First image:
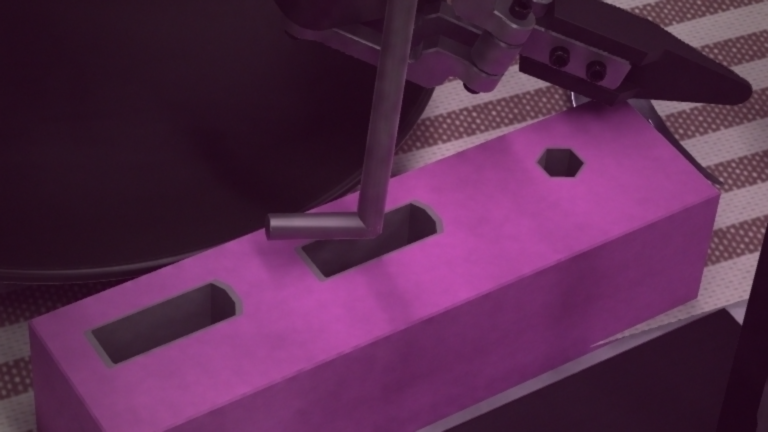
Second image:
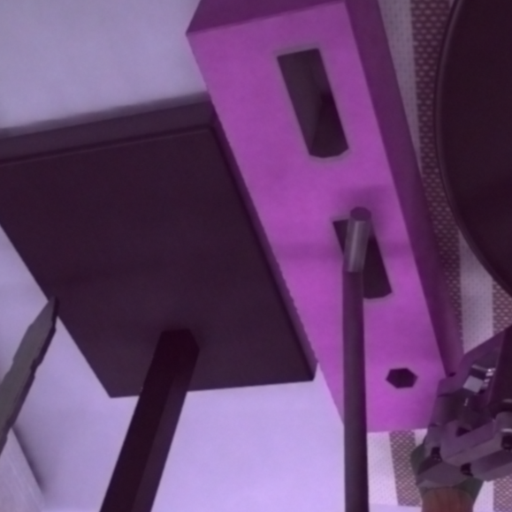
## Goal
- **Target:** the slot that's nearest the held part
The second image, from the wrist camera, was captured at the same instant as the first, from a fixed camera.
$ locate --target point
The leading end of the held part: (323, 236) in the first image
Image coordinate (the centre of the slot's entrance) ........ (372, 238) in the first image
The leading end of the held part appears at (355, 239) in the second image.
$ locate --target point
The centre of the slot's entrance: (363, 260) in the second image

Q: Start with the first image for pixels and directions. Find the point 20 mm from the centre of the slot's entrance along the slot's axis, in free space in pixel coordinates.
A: (376, 177)

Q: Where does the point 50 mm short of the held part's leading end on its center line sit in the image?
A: (348, 53)

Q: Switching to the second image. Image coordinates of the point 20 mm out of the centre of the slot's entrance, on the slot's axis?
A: (356, 304)

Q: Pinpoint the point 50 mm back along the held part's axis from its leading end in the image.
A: (358, 376)

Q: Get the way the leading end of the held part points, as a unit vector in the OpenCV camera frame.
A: [0.01, -0.82, 0.57]

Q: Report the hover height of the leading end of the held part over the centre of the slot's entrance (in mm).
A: 6 mm

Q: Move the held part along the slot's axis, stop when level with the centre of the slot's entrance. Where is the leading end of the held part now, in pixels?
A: (357, 226)

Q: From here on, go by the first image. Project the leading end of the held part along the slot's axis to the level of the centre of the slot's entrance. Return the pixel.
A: (322, 254)

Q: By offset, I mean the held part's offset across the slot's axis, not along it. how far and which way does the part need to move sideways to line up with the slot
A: 12 mm right

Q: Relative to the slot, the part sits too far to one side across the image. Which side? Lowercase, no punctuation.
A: left

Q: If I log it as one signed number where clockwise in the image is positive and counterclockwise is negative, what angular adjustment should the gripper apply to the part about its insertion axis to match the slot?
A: -21°

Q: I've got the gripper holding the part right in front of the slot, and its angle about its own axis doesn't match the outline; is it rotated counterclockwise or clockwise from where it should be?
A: It's rotated 21° clockwise from where it should be.

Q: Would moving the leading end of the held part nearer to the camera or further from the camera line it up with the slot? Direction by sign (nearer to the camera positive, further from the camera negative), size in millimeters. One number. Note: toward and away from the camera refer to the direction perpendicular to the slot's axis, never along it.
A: -6

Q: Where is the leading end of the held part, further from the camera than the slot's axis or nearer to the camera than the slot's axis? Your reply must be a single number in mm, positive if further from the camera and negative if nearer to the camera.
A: -6

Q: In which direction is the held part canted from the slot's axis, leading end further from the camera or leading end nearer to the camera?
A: nearer

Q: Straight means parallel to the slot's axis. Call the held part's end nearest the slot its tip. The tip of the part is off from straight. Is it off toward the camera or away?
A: toward

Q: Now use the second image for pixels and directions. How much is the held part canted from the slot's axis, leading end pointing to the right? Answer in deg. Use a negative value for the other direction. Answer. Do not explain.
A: -8

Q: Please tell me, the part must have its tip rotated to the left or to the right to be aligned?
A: To the right.
